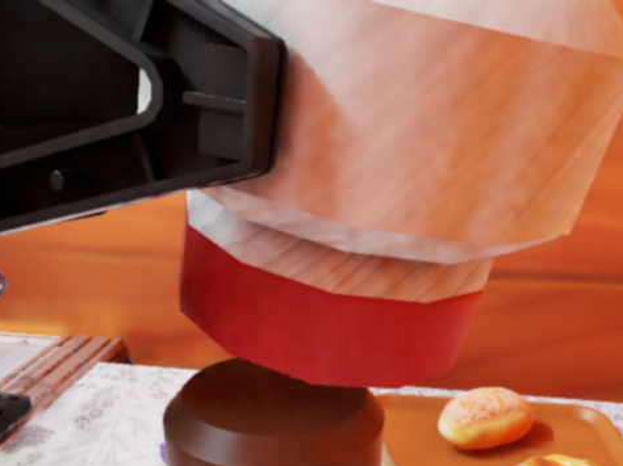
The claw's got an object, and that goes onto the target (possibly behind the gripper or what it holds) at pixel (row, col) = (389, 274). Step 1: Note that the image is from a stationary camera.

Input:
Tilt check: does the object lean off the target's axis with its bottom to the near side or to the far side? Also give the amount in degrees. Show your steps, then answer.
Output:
If it were straight, the object would be seen about 71° from end-on
It's seen about 64° from end-on
Its back end leans 71 - 64 = 7° to the near side, so its bottom points to the far side
Final answer: Far side, 7°
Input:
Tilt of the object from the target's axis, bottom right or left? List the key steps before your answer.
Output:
Bottom at (321, 306)
50 mm back along its center line: (388, 27)
If it were straight, that would be at (328, 20)
The difference has a component of 56.2 px right
At about 6.16 px/mm, that's 56.2 / 6.16 = 9.1 mm
Its back end leans asin(9.1 / 50) = 10° that way, so its bottom points left
Final answer: Left
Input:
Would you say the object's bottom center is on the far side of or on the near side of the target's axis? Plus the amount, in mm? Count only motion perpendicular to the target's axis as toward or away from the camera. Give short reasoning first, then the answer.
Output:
Bottom at (321, 306), target at (274, 389)
Gap along the axis ≈ 17.3 mm
Pushed straight on, it lands at (320, 384)
Its miss has a component of 5.0 px to the far side
Scale that way ≈ 2.09 px/mm
Offset = 5.0 / 2.09 = 2.4 mm
Final answer: Far side, 2.4 mm
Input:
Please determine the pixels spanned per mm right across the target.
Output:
4.8
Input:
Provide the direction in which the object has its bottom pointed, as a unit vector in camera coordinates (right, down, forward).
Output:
[-0.20, 0.82, 0.53]
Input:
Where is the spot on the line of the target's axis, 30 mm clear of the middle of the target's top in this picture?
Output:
(273, 245)
